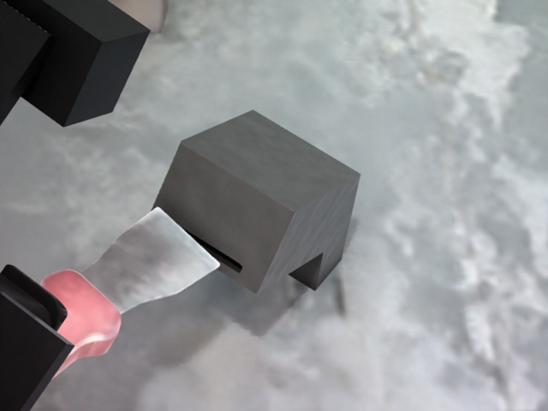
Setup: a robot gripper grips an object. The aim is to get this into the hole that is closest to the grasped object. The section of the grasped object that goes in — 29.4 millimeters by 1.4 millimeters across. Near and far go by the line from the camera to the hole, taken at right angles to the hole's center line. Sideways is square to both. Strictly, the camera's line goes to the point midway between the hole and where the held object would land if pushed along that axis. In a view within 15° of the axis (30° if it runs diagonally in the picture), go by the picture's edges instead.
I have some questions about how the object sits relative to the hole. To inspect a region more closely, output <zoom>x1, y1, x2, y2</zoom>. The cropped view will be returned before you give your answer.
<zoom>20, 70, 350, 400</zoom>
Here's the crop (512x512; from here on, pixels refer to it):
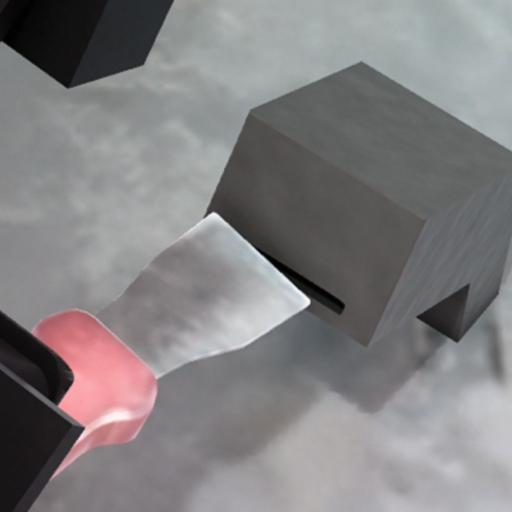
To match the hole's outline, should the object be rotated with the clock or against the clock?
against
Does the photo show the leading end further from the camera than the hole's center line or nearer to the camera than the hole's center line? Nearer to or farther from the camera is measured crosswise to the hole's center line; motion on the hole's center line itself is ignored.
nearer
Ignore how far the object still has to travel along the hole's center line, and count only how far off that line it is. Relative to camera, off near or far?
Near
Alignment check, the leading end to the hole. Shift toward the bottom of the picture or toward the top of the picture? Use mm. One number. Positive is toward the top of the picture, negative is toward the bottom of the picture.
-5.4
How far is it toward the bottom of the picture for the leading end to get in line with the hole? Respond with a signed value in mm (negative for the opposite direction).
5.4
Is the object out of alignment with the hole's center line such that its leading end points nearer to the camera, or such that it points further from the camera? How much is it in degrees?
nearer, 9 degrees
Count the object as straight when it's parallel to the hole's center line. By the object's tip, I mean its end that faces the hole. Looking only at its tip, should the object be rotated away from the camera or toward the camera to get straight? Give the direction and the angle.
Away from the camera, 9°
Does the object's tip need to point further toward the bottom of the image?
Yes
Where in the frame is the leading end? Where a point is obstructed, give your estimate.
(262, 257)
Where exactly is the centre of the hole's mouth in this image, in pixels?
(285, 273)
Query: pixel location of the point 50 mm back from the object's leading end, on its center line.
(132, 347)
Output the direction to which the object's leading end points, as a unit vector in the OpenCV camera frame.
[0.49, -0.35, 0.79]
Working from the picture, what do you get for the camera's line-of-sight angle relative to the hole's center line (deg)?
31 degrees
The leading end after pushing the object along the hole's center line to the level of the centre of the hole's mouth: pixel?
(291, 241)
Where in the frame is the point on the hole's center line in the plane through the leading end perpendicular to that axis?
(256, 289)
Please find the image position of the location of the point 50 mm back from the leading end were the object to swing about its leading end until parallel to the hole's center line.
(150, 316)
